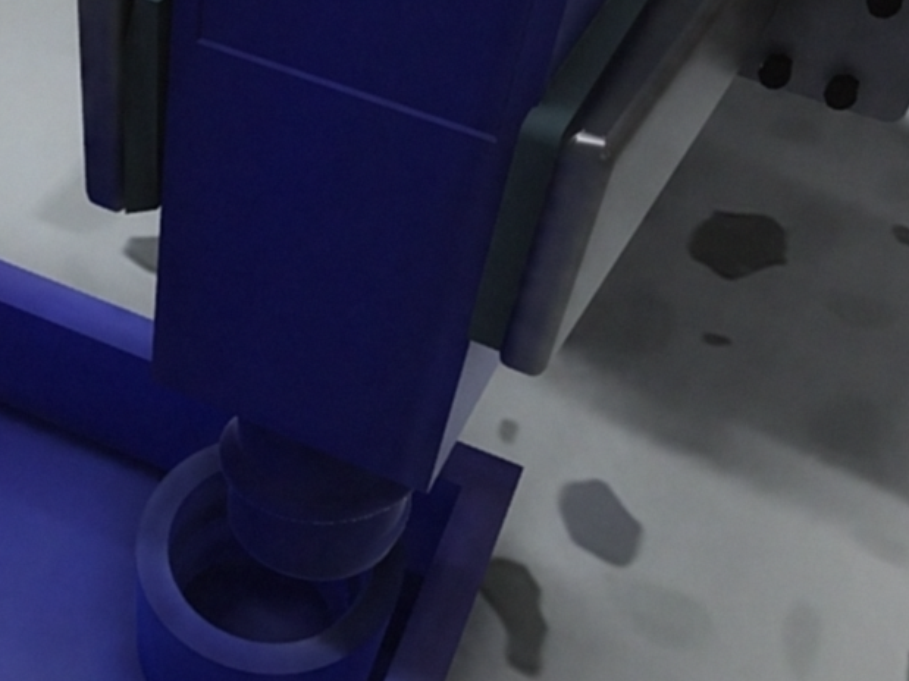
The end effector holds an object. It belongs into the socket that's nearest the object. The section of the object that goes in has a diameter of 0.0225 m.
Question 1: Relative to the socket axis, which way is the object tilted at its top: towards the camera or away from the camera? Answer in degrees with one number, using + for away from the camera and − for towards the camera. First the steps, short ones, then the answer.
Lower end at (312, 517)
50 mm back along its center line: (384, 150)
If it were straight, that would be at (377, 226)
The difference has a component of 86.3 px away from the camera
At about 7.92 px/mm, that's 86.3 / 7.92 = 10.9 mm
Its top leans asin(10.9 / 50) = 13° that way, so its lower end points towards the camera
So: +13
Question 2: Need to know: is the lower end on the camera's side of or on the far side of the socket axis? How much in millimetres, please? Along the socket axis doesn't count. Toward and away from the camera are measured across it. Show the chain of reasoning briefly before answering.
Lower end at (312, 517), socket at (271, 547)
Gap along the axis ≈ 4.2 mm
Pushed straight in, it lands at (308, 535)
Its miss has a component of 19.9 px away from the camera
Scale that way ≈ 7.19 px/mm
Offset = 19.9 / 7.19 = 2.8 mm
So: far side, 2.8 mm
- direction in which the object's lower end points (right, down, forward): [-0.13, 0.72, 0.68]
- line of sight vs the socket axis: 29°
